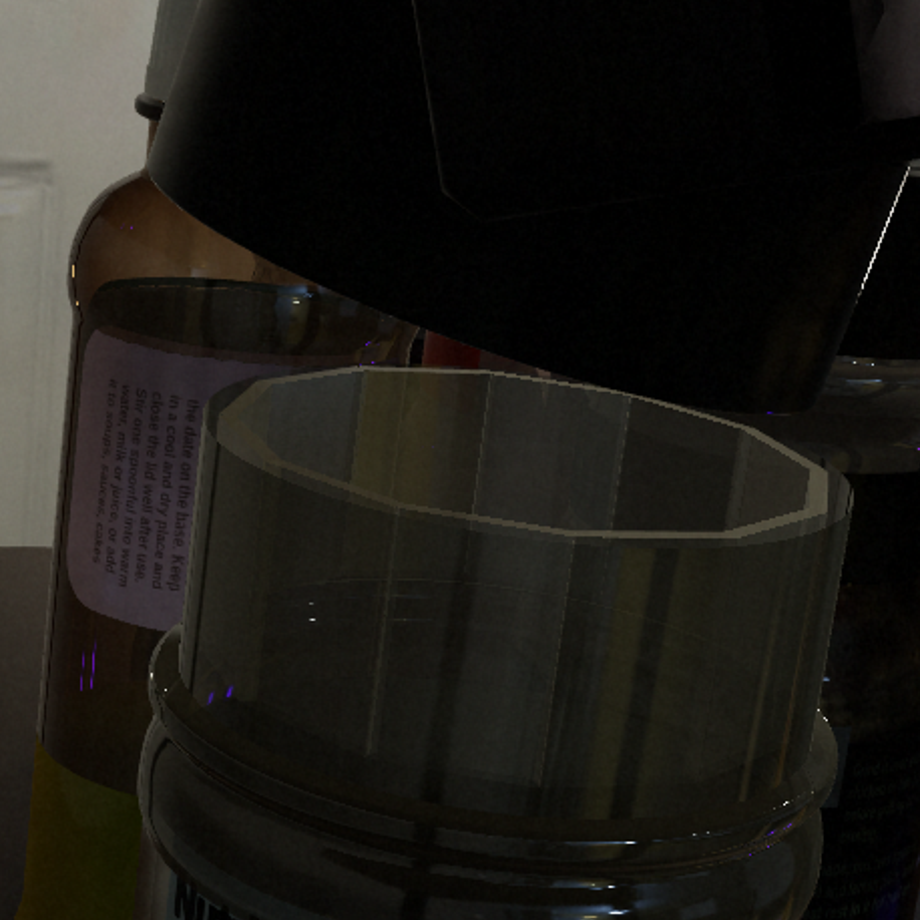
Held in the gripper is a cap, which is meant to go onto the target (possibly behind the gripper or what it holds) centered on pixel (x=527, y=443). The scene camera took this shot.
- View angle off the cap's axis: 79.9°
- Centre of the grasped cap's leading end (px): (484, 275)

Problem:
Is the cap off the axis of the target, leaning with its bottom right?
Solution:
No
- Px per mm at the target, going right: 12.8
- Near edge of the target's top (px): (520, 531)
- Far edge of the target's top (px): (533, 375)

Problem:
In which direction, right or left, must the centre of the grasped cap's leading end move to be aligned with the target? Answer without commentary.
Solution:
Right

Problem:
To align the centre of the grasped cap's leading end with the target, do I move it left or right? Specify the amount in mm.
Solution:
5.0 mm right
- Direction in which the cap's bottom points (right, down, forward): [-0.33, 0.91, 0.24]
